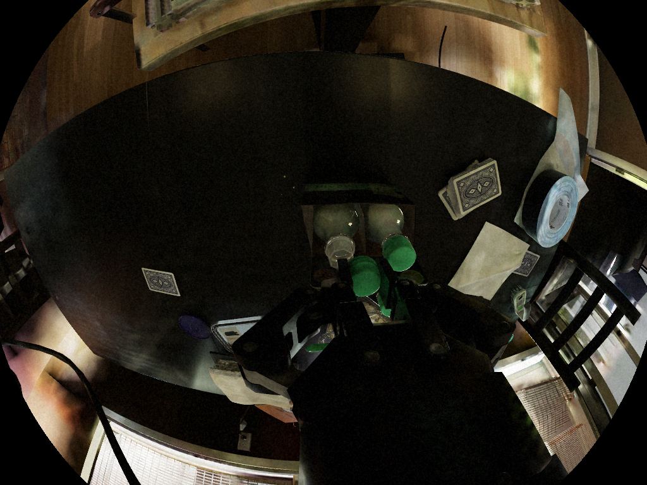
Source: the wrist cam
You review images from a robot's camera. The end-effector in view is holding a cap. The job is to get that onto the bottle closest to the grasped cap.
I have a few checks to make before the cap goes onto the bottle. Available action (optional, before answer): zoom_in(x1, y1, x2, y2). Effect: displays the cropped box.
zoom_in(290, 200, 400, 310)
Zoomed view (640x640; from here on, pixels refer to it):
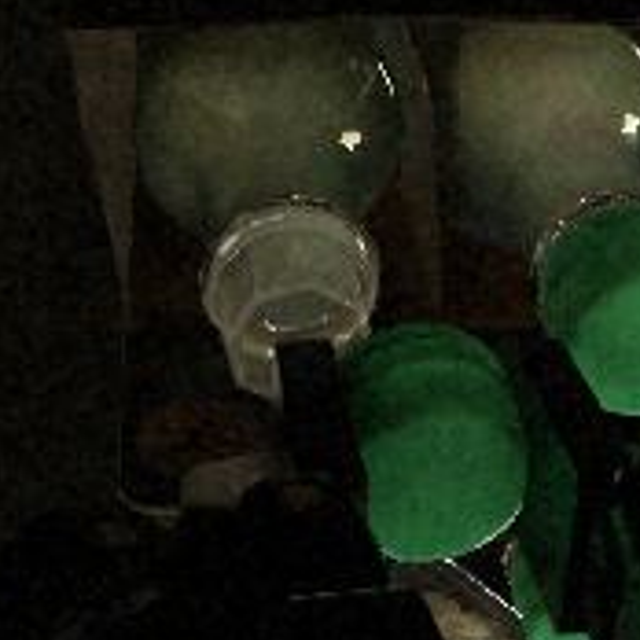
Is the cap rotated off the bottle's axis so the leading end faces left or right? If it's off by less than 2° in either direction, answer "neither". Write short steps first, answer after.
Leading end at (412, 401)
10 mm back along its center line: (423, 448)
If it were straight, that would be at (423, 448)
The difference has a component of 0.2 px right
At about 7.97 px/mm, that's 0.2 / 7.97 = 0.0 mm
Its back end leans asin(0.0 / 10) = 0° that way
Answer: neither
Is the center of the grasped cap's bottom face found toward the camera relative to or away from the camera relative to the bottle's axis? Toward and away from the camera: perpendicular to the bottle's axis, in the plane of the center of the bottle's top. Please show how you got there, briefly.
Leading end at (412, 401), bottle at (299, 345)
Gap along the axis ≈ 10.2 mm
Pushed straight on, it lands at (401, 356)
Its miss has a component of 30.6 px away from the camera
Scale that way ≈ 5.98 px/mm
Offset = 30.6 / 5.98 = 5.1 mm
Answer: away
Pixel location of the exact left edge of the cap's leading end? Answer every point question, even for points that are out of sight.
(318, 419)
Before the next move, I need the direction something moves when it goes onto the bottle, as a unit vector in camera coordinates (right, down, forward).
[-0.01, -0.50, 0.86]
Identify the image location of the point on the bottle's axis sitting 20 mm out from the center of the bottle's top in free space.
(312, 436)
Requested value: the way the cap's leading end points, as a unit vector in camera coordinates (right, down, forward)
[-0.02, -0.50, 0.87]
